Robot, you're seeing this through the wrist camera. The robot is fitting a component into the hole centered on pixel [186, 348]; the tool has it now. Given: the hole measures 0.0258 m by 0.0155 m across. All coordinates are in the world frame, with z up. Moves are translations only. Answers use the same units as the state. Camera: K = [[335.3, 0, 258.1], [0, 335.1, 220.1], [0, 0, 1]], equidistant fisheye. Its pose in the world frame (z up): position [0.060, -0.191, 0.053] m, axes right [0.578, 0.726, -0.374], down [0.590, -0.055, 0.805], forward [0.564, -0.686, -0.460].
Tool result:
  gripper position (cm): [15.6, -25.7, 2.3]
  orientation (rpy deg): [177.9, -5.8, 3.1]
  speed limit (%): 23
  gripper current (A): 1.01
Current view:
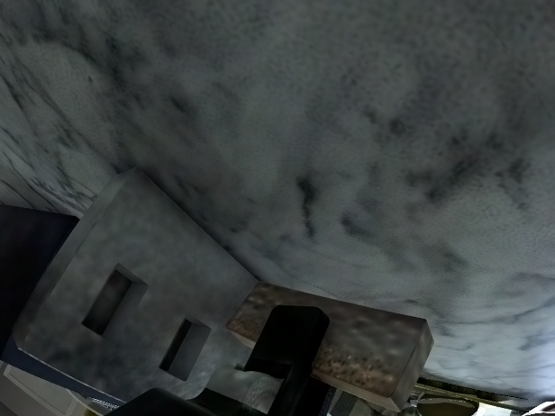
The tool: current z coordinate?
2.3
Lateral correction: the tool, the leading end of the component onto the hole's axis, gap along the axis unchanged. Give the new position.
[14.2, -25.7, 4.8]
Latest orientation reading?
[177.9, -5.8, 3.1]
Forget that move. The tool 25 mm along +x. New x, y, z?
[18.1, -25.7, 2.3]
